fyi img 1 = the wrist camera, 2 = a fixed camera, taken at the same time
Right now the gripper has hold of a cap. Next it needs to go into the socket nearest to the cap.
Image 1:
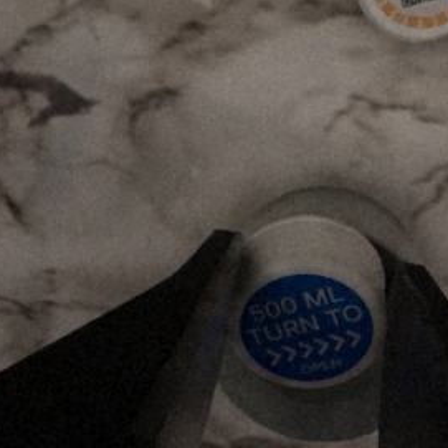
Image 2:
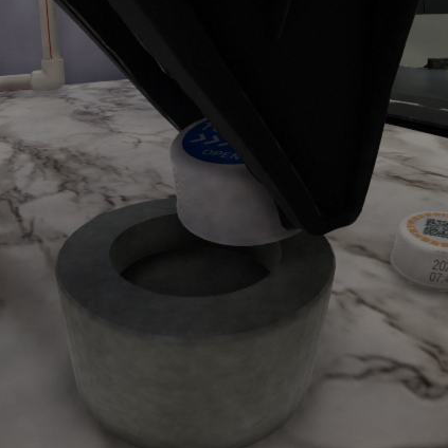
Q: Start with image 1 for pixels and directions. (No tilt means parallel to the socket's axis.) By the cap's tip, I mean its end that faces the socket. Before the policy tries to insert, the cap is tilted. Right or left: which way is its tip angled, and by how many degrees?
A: Left, 5.0 degrees
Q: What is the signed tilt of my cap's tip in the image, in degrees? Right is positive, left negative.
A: -5.0°
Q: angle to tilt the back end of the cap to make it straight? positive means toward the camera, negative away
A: +11.2°
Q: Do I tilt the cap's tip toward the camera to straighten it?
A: No.
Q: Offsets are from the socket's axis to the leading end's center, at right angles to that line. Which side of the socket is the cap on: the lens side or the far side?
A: the lens side
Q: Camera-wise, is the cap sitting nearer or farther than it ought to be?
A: nearer
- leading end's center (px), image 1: (308, 280)
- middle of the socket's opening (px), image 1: (316, 337)
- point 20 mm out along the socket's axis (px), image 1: (309, 393)
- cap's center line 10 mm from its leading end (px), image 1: (307, 312)
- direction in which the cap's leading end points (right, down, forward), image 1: [0.03, -0.37, 0.93]
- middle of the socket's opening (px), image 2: (195, 247)
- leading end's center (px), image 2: (251, 199)
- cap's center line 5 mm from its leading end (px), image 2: (249, 178)
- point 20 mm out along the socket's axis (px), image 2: (194, 144)
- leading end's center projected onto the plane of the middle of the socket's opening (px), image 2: (250, 221)
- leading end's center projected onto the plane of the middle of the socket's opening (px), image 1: (310, 270)
